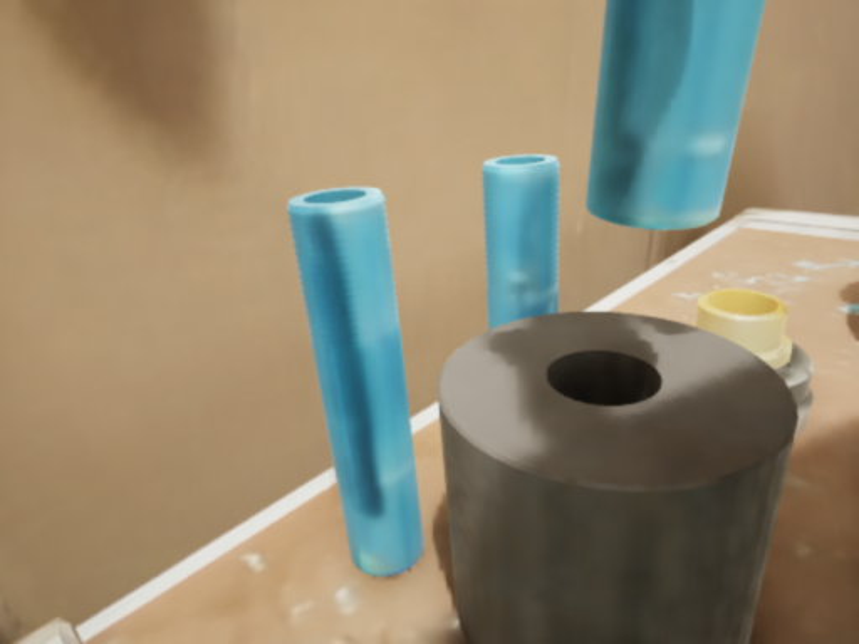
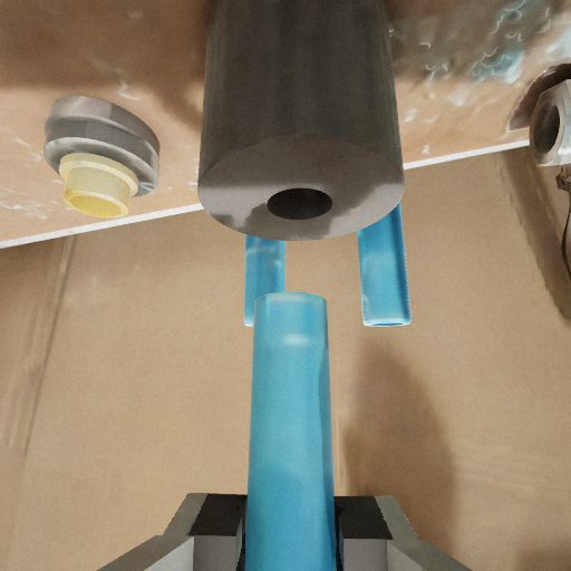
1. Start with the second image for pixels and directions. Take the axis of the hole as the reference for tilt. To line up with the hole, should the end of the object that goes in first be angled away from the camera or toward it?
toward

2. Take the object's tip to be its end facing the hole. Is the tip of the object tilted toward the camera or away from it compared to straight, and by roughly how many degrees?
Away from the camera, 5°

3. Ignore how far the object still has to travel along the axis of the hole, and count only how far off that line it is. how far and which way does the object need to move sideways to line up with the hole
3.2 mm right

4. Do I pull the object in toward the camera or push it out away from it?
Push it out away from the camera, 5.8 mm.

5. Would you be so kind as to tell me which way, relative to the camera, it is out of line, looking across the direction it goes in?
Toward the camera
